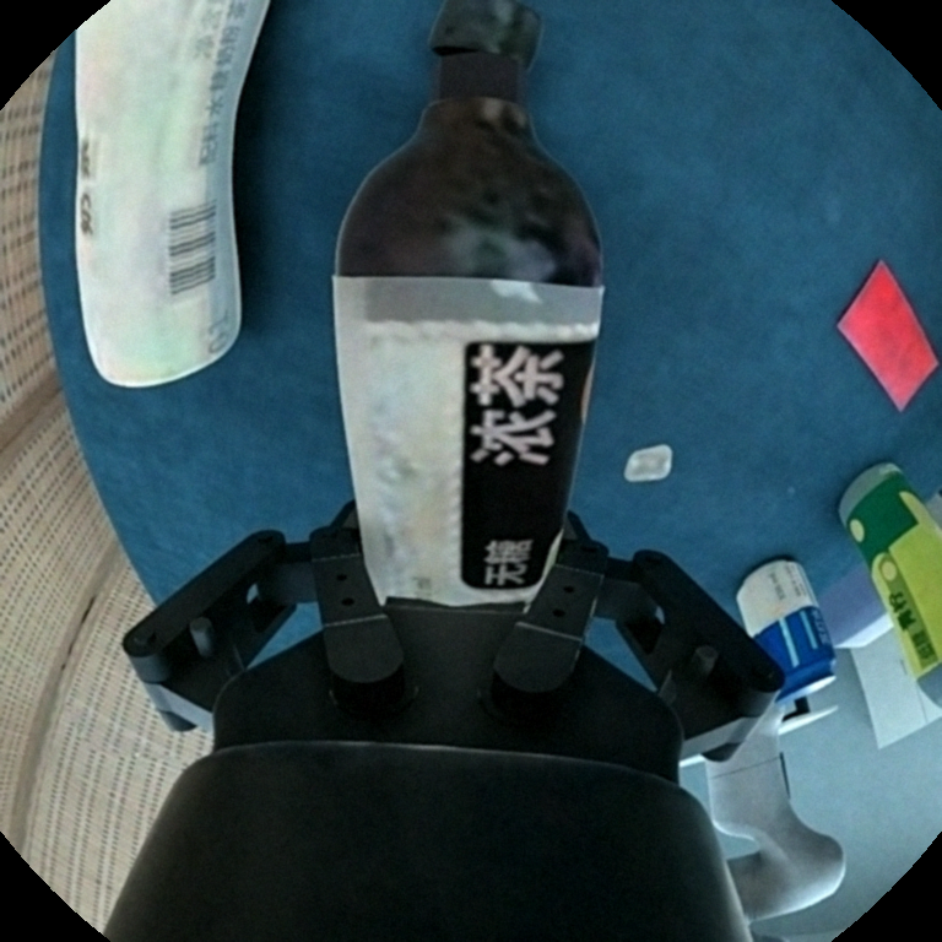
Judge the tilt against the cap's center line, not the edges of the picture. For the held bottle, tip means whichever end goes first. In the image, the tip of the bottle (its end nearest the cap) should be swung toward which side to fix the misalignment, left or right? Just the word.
right
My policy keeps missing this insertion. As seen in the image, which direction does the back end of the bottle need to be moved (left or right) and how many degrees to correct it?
Left, 13 degrees
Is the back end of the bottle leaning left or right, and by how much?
Right, 13°
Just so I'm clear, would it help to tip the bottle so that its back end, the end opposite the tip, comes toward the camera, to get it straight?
No
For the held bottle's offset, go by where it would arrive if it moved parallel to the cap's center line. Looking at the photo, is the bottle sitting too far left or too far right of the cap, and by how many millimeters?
Too far right, 1 mm
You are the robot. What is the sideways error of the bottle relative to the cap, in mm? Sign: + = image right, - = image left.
+1 mm
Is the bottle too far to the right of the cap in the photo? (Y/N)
Y
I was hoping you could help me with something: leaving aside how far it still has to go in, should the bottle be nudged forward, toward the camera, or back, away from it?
back
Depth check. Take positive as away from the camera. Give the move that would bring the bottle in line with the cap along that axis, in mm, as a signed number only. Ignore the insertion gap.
+14
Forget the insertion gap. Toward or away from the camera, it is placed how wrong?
Too much toward the camera
